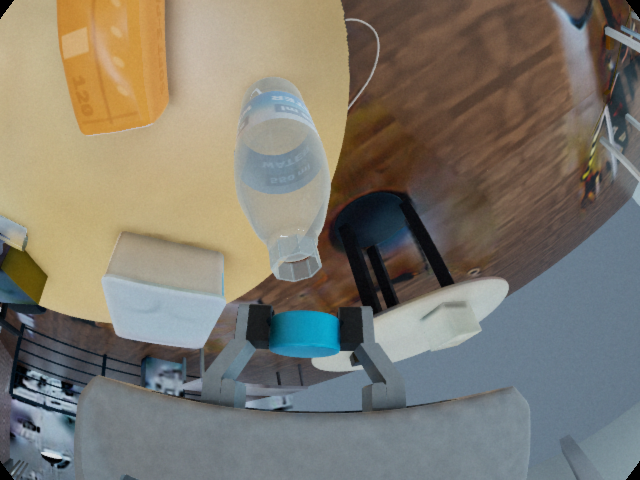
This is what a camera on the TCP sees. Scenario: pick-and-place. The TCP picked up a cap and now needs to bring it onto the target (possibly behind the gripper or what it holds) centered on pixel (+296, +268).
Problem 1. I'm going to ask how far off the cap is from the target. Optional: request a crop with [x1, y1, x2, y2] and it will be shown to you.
[240, 240, 390, 390]
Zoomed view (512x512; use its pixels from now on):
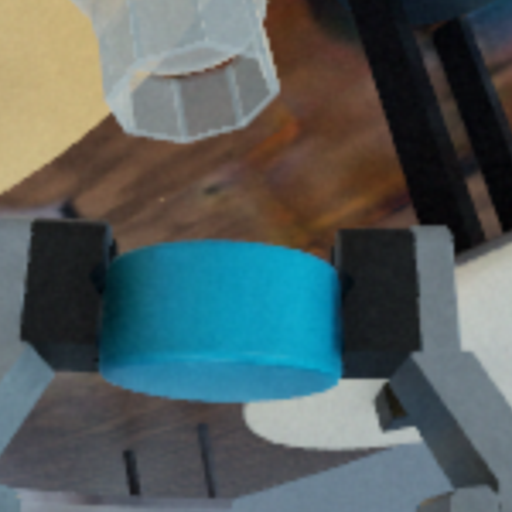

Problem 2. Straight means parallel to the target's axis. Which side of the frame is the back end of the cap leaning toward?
Left

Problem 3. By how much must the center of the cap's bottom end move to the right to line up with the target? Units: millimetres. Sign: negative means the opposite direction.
0.5

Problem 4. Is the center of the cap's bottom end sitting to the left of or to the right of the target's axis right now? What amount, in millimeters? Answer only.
0.5 mm left

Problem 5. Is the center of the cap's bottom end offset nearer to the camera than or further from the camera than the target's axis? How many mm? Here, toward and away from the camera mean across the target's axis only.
4.1 mm further

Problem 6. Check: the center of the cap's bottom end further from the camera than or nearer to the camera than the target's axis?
further

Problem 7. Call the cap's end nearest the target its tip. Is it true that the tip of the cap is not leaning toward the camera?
No

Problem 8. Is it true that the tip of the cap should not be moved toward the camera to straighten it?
Yes
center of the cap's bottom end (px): [222, 274]
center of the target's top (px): [193, 95]
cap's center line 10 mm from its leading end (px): [220, 347]
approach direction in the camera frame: [-0.20, -0.75, 0.63]
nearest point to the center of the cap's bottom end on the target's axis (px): [224, 262]
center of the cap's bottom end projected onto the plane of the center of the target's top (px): [192, 111]
